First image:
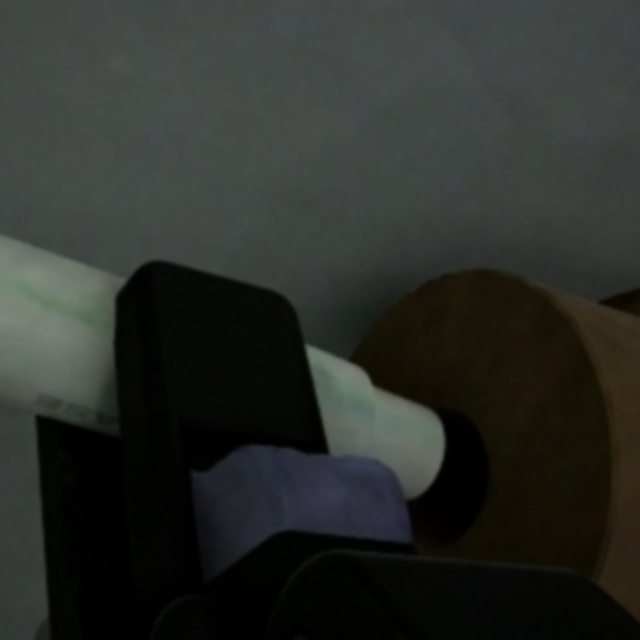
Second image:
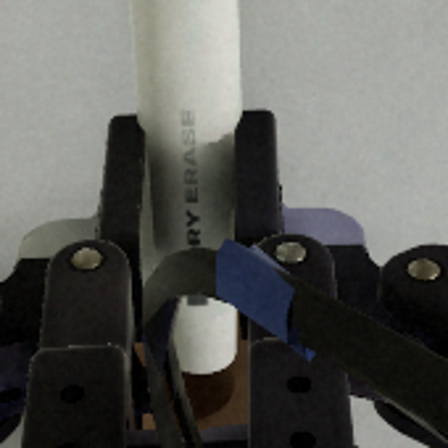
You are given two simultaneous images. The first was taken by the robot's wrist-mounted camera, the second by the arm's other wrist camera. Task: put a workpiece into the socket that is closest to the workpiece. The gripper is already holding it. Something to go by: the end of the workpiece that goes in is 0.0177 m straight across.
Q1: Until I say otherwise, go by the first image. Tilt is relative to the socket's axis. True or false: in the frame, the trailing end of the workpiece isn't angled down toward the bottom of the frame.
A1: True
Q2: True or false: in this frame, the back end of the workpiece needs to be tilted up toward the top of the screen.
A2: False
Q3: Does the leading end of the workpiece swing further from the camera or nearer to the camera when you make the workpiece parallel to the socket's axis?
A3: further
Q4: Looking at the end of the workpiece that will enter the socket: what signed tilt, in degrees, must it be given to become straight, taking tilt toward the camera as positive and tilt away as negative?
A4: -4°
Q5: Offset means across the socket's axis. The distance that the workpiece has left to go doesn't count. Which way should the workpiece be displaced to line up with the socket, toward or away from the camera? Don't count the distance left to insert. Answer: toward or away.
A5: away
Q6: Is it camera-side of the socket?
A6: Yes.
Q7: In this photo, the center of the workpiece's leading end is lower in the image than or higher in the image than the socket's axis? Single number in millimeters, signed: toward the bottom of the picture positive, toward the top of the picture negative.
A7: -2.5
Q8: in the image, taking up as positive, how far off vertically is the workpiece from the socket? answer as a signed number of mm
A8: +2.5 mm
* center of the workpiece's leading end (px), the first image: (416, 454)
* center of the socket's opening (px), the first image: (436, 476)
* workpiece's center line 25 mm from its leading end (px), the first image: (264, 405)
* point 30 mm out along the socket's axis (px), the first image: (263, 442)
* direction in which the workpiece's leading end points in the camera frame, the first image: [0.84, 0.32, 0.44]
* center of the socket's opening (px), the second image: (184, 385)
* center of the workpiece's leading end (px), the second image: (201, 356)
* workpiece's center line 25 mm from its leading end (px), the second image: (196, 244)
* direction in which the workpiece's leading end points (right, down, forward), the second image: [0.05, 0.88, 0.47]
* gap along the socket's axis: 7.0 mm
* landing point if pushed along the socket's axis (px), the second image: (203, 383)
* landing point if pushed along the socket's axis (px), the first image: (453, 462)
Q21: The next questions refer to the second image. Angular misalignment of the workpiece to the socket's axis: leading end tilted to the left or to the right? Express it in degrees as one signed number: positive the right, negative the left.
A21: 0
